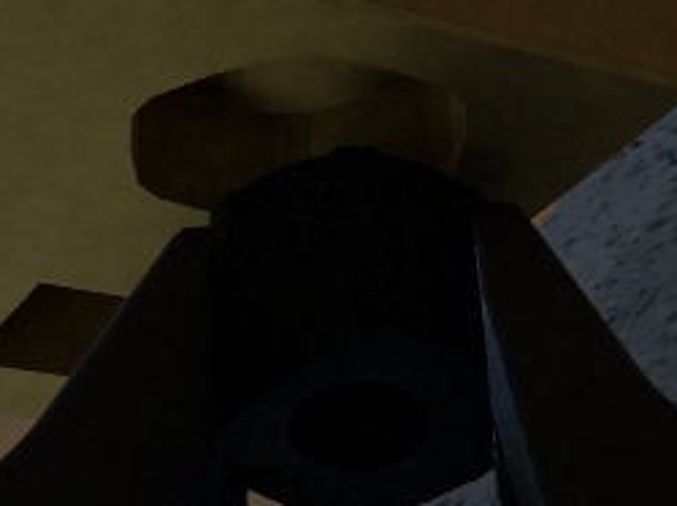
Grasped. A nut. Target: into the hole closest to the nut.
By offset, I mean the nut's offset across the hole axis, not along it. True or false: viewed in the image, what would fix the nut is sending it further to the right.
False

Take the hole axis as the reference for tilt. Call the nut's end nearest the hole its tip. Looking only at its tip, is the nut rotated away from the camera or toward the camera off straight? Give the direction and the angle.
Away from the camera, 15.6°

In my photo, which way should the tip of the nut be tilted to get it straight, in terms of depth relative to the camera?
Toward the camera

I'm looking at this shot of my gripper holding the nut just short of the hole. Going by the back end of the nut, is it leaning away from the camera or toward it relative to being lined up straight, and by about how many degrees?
Toward the camera, 15.6°

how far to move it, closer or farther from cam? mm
closer, 6.4 mm

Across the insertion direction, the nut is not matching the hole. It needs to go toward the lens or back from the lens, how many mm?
Toward the lens, 6.4 mm.
